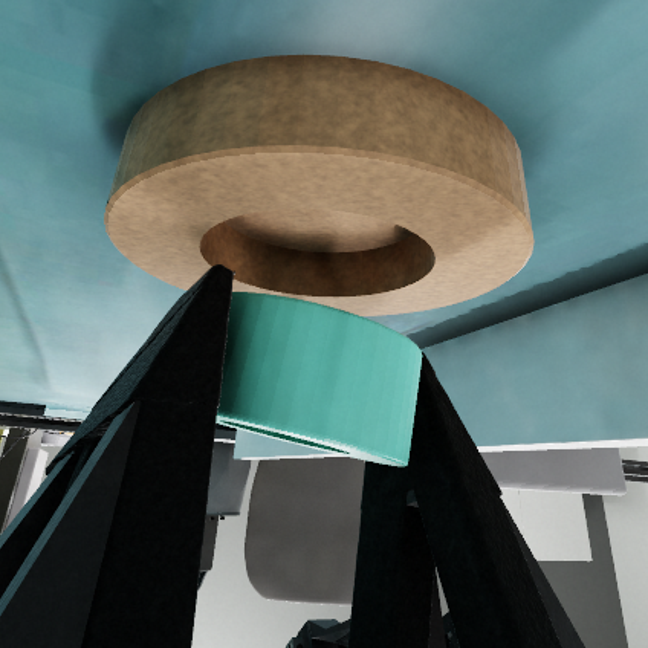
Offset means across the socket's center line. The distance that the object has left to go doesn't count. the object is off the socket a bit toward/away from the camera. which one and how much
away, 2.6 mm

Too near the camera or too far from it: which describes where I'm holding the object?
Too far from it.

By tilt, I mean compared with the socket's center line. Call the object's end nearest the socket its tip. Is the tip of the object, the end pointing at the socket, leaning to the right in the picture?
Yes
